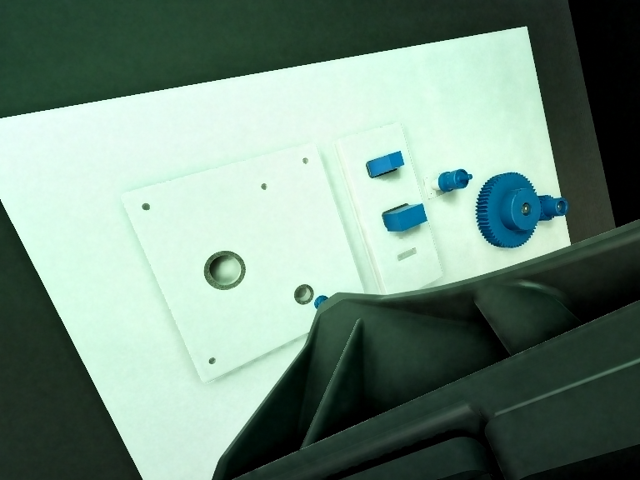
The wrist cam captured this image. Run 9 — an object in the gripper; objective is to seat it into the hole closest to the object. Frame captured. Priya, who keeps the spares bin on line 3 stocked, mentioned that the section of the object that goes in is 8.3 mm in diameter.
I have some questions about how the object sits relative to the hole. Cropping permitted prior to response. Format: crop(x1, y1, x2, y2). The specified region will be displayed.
crop(260, 250, 360, 350)
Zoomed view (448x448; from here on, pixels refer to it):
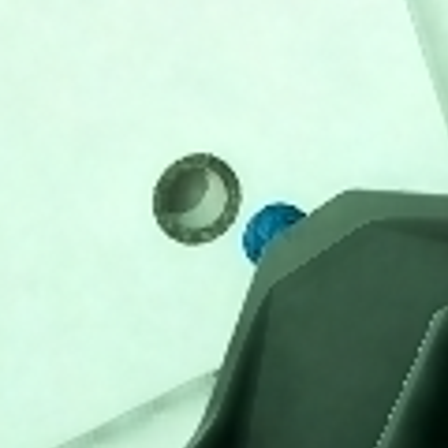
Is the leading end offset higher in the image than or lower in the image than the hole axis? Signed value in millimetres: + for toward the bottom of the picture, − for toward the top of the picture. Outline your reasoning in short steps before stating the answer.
Leading end at (275, 235), hole at (197, 199)
Gap along the axis ≈ 29.1 mm
Pushed straight in, it lands at (205, 183)
Its miss has a component of 15.4 px toward the top of the picture
Scale that way ≈ 7.17 px/mm
Offset = 15.4 / 7.17 = 2.1 mm
Answer: -2.1
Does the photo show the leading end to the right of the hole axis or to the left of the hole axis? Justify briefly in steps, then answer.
Leading end at (275, 235), hole at (197, 199)
Gap along the axis ≈ 29.1 mm
Pushed straight in, it lands at (205, 183)
Its miss has a component of 7.9 px right
Scale that way ≈ 6.97 px/mm
Offset = 7.9 / 6.97 = 1.1 mm
Answer: right
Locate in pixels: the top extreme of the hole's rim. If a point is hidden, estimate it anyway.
(197, 167)
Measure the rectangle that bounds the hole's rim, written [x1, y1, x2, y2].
[166, 167, 227, 231]
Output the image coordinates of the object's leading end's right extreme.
(308, 232)
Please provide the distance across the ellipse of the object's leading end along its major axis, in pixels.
72 px
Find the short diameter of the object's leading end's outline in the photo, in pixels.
64 px
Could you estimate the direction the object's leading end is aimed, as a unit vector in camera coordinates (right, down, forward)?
[-0.32, -0.05, 0.95]
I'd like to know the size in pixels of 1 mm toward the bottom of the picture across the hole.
7.2
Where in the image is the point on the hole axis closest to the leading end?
(266, 255)
